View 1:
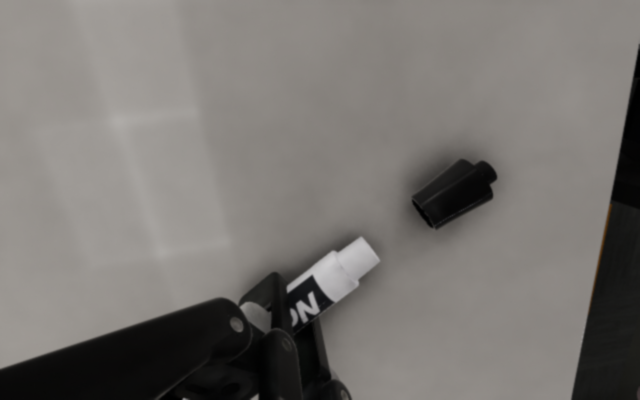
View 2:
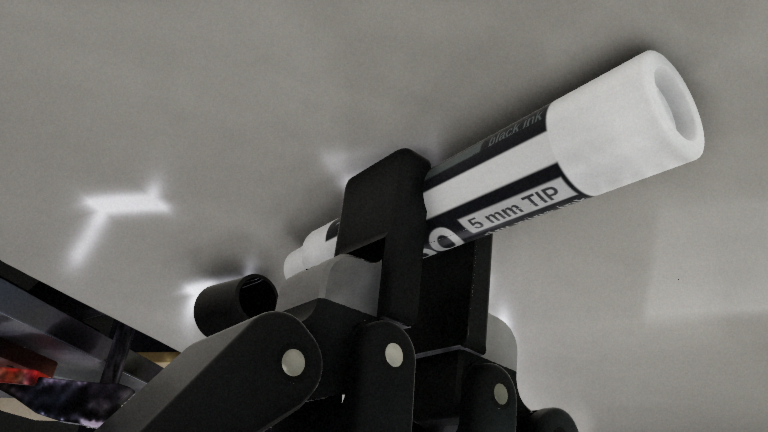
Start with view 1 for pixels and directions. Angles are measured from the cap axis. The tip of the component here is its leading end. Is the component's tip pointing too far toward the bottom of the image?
No
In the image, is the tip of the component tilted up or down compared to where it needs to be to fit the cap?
up
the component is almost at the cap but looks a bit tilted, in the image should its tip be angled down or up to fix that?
its tip should be angled down.
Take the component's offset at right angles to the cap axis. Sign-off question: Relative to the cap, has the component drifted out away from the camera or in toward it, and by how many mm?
Out away from the camera, 2.9 mm
